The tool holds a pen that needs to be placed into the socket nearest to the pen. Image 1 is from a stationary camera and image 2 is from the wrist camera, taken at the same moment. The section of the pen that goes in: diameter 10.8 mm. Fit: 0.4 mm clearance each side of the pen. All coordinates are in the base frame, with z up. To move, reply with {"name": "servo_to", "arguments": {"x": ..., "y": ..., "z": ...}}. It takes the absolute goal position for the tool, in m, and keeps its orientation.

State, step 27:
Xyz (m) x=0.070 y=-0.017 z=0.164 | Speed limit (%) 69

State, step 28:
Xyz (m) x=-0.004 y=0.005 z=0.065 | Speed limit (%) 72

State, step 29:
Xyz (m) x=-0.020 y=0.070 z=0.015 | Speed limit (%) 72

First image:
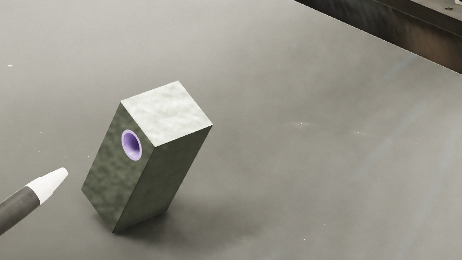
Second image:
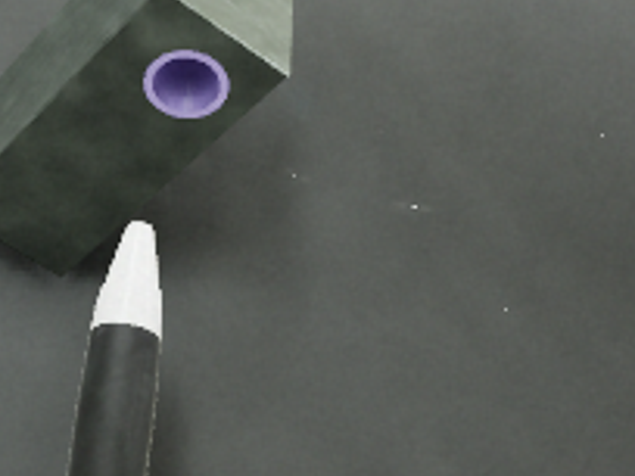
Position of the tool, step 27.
x=0.070 y=-0.017 z=0.164
